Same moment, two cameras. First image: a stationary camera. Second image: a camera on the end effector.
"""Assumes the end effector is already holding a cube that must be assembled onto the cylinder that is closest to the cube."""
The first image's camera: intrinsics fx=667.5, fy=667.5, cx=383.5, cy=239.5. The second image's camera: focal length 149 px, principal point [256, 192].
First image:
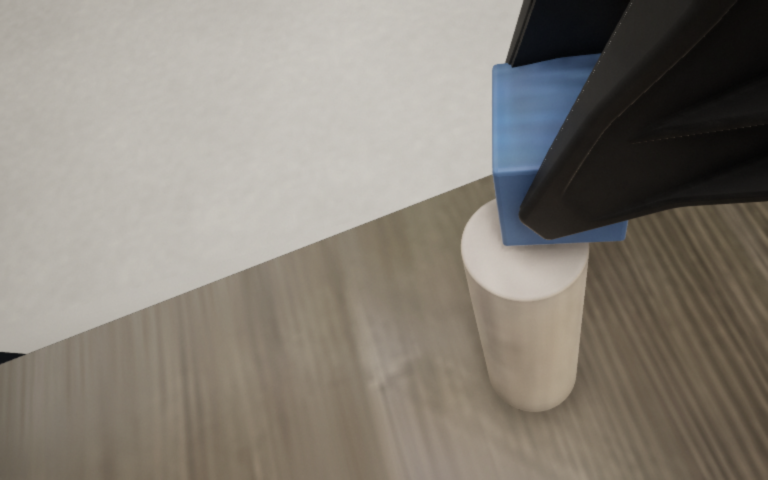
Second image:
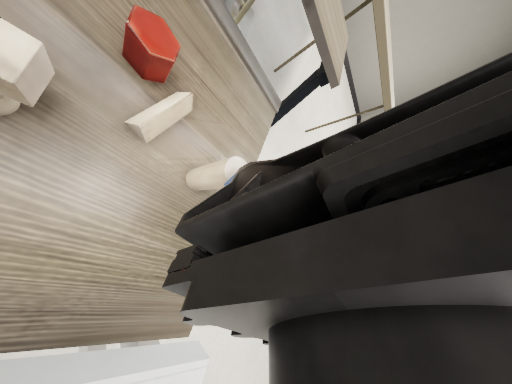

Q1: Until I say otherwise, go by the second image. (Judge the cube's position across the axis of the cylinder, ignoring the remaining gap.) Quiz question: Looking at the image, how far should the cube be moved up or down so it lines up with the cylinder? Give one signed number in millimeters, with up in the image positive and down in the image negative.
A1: +15.2 mm

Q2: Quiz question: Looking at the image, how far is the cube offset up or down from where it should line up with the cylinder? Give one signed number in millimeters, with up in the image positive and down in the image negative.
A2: -15.2 mm
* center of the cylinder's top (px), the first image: [523, 242]
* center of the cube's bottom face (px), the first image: [559, 190]
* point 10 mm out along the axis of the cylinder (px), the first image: [521, 220]
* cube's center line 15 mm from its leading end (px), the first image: [559, 152]
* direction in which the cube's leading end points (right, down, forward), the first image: [0.22, 0.50, 0.83]
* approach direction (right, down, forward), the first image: [0.21, 0.50, 0.84]
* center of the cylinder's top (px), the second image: [238, 171]
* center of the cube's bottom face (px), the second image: [241, 188]
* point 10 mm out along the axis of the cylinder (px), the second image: [245, 170]
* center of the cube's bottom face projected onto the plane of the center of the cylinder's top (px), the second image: [239, 188]
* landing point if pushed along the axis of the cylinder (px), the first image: [559, 196]

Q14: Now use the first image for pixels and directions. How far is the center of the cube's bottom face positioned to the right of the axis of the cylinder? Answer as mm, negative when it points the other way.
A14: +8.6
